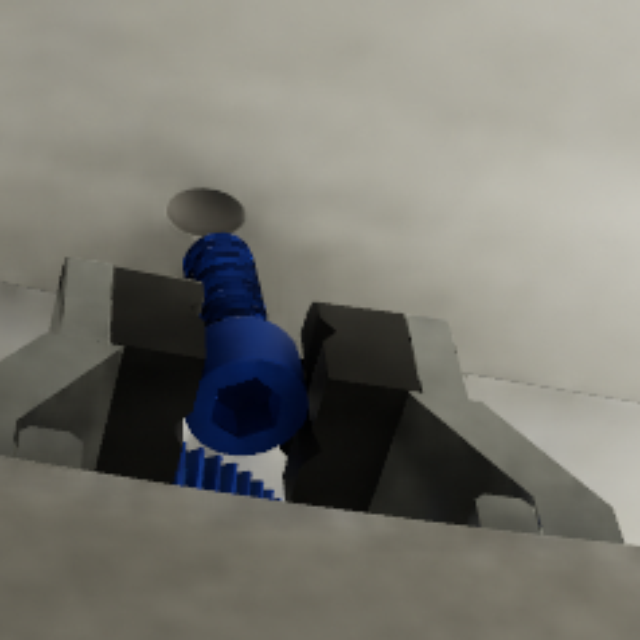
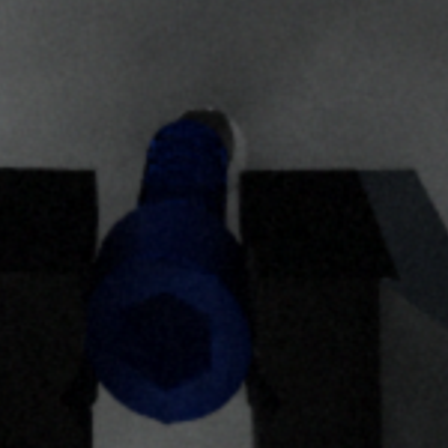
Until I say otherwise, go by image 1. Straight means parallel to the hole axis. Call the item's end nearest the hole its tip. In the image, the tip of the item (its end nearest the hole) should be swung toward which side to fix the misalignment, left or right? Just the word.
right

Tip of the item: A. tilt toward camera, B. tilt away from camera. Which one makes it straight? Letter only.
A

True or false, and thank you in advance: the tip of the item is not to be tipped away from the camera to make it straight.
True

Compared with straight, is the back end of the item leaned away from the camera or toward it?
Toward the camera

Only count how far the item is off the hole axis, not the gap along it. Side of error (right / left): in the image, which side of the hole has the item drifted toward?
Right
